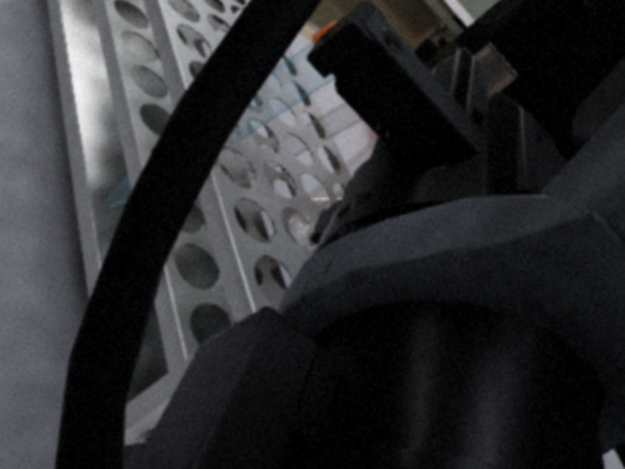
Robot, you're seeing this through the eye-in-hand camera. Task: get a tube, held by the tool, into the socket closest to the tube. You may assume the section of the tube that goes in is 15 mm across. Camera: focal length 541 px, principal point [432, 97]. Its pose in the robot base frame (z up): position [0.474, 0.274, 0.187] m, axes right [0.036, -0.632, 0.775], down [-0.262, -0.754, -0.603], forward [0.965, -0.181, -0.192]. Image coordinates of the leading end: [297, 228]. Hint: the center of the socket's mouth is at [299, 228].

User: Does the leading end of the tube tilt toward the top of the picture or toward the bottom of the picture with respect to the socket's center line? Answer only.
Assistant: Down
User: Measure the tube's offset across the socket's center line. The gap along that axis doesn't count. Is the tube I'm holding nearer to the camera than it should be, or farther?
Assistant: It's nearer than it should be.
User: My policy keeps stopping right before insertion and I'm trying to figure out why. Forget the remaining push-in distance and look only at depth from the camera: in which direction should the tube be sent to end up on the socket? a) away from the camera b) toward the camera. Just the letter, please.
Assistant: a
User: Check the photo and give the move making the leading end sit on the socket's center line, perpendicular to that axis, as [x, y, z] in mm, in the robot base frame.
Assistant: [5.3, -1.4, 0.0]
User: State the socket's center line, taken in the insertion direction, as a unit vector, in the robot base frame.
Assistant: [0.00, 0.00, -1.00]
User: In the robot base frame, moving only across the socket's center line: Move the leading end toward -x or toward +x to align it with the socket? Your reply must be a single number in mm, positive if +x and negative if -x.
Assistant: +5
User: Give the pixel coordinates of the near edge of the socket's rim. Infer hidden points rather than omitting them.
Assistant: [288, 236]
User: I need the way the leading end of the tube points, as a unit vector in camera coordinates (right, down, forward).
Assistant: [-0.76, 0.63, 0.18]
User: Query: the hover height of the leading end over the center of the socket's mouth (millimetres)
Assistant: 2 mm
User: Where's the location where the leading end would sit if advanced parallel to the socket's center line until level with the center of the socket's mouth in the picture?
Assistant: [292, 232]
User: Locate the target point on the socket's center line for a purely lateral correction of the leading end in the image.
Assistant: [303, 224]
